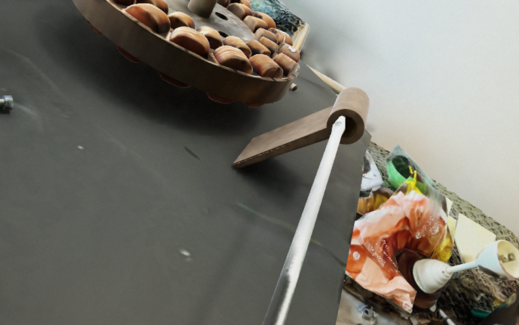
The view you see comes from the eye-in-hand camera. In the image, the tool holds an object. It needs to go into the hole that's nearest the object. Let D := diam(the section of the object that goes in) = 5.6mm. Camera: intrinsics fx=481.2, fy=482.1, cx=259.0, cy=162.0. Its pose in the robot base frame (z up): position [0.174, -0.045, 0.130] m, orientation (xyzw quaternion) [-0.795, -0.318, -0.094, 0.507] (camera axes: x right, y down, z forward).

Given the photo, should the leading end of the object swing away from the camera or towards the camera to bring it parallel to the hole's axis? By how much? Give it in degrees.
1° away
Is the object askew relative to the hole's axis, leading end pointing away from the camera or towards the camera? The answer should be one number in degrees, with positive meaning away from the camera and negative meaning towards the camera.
-1
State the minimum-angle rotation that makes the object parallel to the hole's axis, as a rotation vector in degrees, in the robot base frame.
[-1, 0, -1]
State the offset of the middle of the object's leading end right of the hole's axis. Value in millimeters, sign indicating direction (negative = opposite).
-2.7
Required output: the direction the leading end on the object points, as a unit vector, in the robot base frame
[-0.20, 0.98, 0.02]
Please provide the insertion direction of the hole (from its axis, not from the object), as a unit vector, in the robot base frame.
[-0.19, 0.98, 0.00]
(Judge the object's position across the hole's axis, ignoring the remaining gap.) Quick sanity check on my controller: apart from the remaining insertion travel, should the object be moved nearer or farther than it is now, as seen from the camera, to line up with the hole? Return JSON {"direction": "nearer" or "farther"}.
{"direction": "farther"}
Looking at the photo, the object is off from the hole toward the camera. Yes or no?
Yes
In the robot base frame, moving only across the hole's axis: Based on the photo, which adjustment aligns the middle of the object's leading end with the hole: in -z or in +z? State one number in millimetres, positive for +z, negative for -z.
-5.2
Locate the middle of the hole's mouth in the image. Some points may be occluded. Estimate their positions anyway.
(345, 127)
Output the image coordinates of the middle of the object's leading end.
(341, 119)
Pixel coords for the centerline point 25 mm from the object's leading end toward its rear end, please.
(335, 138)
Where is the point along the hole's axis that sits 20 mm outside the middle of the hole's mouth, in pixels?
(340, 141)
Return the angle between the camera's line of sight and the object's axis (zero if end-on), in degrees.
20
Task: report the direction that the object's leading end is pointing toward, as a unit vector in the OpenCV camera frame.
[0.26, -0.41, 0.88]
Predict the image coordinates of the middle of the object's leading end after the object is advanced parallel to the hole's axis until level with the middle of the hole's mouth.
(343, 113)
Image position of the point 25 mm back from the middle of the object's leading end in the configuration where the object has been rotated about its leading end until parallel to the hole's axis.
(335, 137)
